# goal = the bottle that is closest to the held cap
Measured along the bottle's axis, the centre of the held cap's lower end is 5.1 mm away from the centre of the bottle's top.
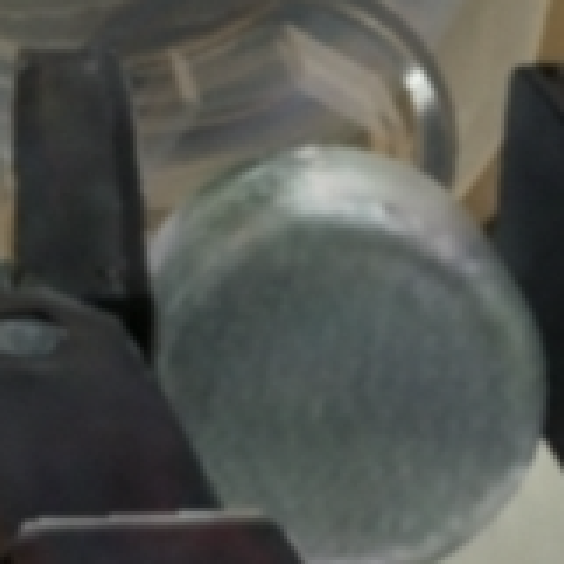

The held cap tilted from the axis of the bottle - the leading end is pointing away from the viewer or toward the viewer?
Away
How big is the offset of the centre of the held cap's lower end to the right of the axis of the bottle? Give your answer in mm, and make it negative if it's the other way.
0.3
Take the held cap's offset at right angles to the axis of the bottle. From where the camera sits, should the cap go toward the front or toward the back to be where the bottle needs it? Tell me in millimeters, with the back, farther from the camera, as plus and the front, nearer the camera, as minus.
-6.2 mm
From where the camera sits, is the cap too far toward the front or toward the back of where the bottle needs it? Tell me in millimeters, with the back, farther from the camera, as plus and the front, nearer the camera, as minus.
+6.2 mm
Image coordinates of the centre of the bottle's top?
[270, 214]
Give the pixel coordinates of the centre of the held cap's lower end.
[316, 329]
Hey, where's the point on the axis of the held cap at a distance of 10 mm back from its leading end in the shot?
[347, 409]
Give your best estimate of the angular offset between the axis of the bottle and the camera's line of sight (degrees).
30.0
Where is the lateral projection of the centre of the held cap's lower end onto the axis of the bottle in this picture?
[283, 252]
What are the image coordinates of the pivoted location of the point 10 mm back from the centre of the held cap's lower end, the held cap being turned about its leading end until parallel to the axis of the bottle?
[347, 414]
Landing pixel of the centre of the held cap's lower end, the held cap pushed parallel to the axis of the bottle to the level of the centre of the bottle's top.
[302, 289]
